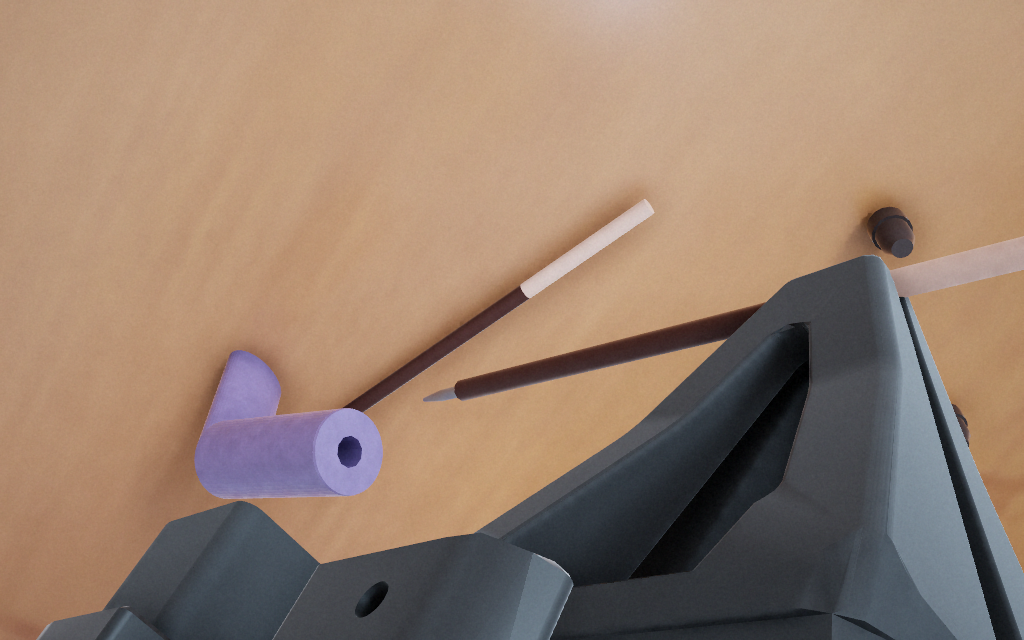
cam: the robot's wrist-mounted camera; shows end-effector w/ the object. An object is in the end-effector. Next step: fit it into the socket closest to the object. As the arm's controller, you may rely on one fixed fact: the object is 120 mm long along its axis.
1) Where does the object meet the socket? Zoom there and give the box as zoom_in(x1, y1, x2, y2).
zoom_in(260, 310, 500, 550)
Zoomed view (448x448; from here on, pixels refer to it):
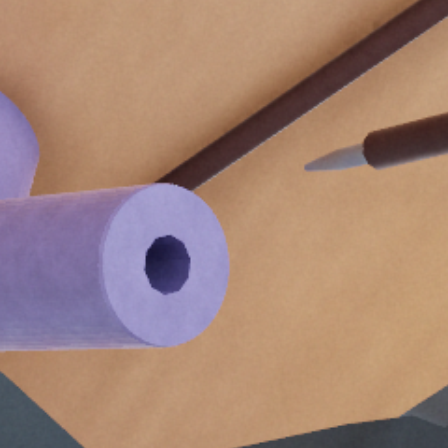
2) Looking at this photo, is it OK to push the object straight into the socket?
No. Swing the object's rear end 4.7° down in the image and 4.7° farther from the camera, pivoting on its leading end. Move the object 8.7 mm down in the image and 4.3 mm closer to the camera. Then guide it straight in.
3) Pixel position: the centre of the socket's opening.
(167, 264)
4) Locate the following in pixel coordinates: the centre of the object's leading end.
(304, 168)
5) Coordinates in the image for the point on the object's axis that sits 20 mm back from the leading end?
(431, 137)
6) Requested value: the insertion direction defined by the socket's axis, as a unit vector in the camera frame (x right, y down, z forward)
[-0.73, 0.12, 0.68]
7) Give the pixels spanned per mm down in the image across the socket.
9.6
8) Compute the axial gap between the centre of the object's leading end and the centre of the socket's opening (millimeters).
17.6 mm
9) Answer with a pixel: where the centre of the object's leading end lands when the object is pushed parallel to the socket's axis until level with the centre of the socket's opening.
(193, 179)
